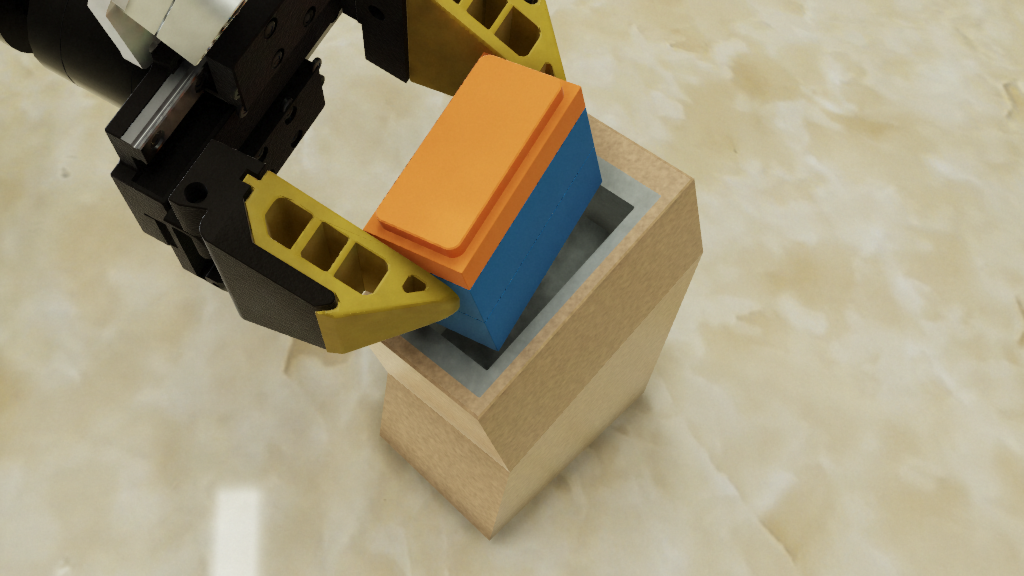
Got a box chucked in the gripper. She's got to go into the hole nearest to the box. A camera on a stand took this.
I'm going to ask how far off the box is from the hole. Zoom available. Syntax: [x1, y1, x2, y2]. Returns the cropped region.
[230, 40, 730, 540]
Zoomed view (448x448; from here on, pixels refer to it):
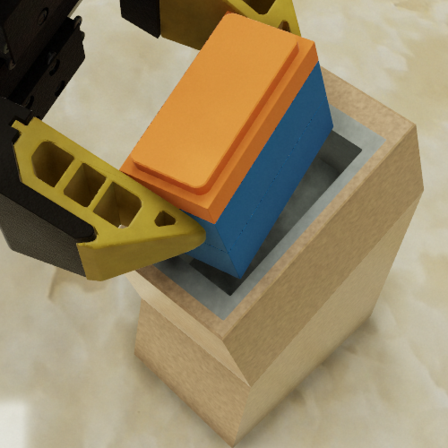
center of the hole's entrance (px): (258, 193)
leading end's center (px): (248, 183)
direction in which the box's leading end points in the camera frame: [0.19, 0.46, 0.87]
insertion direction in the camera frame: [0.20, 0.46, 0.87]

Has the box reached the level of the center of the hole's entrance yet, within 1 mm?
no
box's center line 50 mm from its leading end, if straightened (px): (214, 102)
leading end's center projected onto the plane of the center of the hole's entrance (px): (250, 190)

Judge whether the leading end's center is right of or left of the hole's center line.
left

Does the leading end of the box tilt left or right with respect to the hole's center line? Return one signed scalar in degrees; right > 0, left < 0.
-0.7

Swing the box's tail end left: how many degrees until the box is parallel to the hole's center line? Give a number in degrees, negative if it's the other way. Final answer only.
+0.7

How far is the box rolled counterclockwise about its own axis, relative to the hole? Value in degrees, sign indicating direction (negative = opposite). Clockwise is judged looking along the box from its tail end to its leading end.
+11.8

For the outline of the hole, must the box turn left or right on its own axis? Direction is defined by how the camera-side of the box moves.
left

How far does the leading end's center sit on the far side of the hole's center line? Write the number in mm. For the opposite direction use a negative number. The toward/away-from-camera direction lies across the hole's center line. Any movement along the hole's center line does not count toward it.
+2

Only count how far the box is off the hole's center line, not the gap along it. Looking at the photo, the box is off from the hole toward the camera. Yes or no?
No
